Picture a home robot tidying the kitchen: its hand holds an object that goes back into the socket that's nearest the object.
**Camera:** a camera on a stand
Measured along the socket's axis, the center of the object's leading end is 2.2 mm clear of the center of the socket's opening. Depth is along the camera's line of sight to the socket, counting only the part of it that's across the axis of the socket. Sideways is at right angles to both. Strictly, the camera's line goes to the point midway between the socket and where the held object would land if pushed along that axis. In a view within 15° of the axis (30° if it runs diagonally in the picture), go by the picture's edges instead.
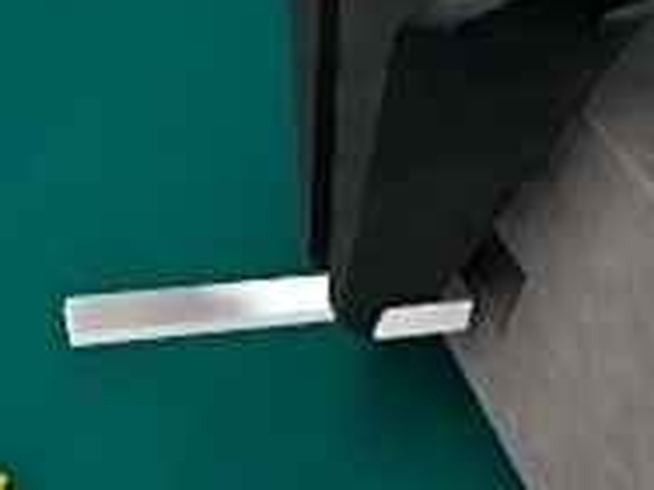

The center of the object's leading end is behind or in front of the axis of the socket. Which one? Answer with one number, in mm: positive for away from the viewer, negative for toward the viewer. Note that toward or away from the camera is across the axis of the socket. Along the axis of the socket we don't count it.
1.4
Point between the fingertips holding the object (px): (353, 322)
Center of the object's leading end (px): (447, 277)
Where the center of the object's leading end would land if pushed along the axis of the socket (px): (473, 276)
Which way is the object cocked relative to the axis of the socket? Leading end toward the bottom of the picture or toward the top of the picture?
Up
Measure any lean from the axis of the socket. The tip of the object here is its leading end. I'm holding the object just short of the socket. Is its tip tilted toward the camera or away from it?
Toward the camera.
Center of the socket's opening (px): (480, 255)
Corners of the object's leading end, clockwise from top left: (430, 229), (473, 300), (465, 329), (423, 256)
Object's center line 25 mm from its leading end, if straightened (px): (119, 291)
